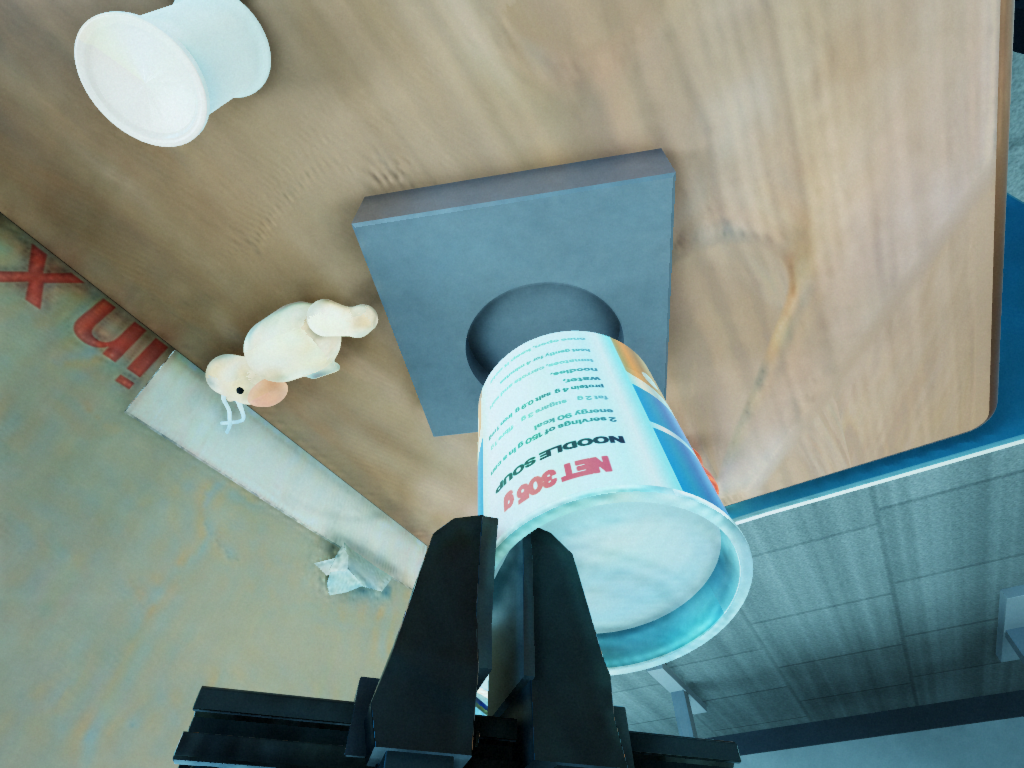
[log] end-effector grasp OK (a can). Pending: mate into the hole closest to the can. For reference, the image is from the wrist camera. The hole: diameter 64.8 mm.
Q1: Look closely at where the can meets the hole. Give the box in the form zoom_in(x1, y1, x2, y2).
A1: zoom_in(230, 150, 800, 720)
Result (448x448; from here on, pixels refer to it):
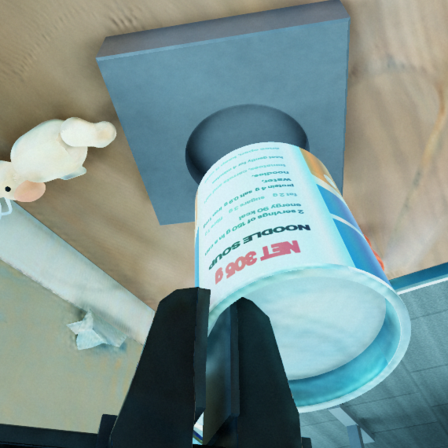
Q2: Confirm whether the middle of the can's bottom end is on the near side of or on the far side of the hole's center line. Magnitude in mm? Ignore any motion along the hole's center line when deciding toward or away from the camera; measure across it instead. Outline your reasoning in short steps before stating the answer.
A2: Leading end at (264, 205), hole at (247, 157)
Gap along the axis ≈ 36.2 mm
Pushed straight in, it lands at (259, 155)
Its miss has a component of 0.6 px to the near side
Scale that way ≈ 1.5 px/mm
Offset = 0.6 / 1.5 = 0.4 mm
Answer: 0.4 mm to the near side
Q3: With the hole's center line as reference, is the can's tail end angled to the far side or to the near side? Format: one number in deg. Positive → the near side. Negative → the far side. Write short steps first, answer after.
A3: If it were straight, the can would be seen about 45° from end-on
It's seen about 35° from end-on
Its tail end leans 45 - 35 = 10° to the near side, so its leading end points to the far side
Answer: +10
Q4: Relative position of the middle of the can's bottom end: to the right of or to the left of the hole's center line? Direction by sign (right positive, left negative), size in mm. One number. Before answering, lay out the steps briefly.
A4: Leading end at (264, 205), hole at (247, 157)
Gap along the axis ≈ 36.2 mm
Pushed straight in, it lands at (259, 155)
Its miss has a component of 12.4 px right
Scale that way ≈ 1.92 px/mm
Offset = 12.4 / 1.92 = 6.5 mm
Answer: +6.5
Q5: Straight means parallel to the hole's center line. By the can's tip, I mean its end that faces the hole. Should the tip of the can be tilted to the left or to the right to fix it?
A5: The tip should be tilted to the right.
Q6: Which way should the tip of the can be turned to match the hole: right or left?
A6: Right
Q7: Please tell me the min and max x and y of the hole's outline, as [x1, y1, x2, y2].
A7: [185, 104, 309, 201]
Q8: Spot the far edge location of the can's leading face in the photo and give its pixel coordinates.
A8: (270, 257)
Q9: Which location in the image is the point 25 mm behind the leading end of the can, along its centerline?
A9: (273, 239)
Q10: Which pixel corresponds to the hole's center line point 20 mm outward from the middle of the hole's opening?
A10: (249, 183)
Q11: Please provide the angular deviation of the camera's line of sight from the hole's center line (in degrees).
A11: 39
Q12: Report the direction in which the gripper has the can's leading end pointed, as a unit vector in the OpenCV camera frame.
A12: [-0.05, -0.51, 0.86]
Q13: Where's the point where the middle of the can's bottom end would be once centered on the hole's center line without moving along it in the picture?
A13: (250, 207)
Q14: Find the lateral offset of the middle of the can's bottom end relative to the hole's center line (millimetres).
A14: 6.5
